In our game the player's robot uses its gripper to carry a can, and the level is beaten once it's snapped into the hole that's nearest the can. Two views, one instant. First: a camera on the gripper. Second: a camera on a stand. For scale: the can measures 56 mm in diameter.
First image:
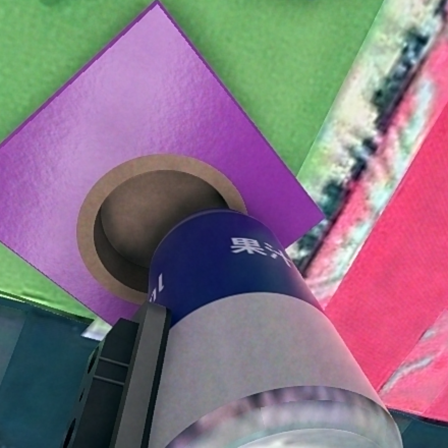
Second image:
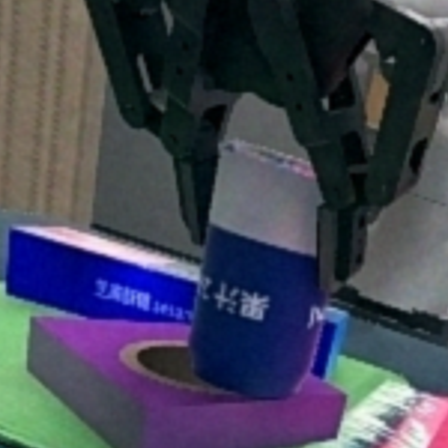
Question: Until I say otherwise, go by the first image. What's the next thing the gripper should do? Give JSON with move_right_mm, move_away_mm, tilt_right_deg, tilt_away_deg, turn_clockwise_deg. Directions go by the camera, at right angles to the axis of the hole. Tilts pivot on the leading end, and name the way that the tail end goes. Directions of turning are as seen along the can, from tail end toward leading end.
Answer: {"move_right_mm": -19.2, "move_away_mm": -13.7, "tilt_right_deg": 0, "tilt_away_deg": 0, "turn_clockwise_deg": 0}

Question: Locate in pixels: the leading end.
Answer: (215, 259)

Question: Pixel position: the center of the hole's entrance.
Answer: (166, 236)

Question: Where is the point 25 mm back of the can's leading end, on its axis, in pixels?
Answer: (224, 292)

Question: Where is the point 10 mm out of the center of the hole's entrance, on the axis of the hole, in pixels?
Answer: (166, 247)

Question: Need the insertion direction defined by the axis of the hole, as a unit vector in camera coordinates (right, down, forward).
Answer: [-0.16, -0.37, 0.91]

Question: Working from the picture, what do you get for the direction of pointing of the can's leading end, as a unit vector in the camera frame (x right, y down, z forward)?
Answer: [-0.17, -0.36, 0.92]

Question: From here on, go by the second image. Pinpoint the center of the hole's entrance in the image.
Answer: (204, 366)

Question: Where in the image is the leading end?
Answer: (247, 378)

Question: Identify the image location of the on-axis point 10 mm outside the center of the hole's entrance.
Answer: (208, 346)

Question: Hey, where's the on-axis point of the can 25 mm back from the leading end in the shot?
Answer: (258, 328)

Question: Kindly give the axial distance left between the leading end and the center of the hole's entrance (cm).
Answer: 0.23

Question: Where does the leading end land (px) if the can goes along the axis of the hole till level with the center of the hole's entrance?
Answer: (246, 382)

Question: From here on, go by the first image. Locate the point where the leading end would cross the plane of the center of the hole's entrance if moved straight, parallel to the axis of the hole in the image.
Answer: (214, 256)
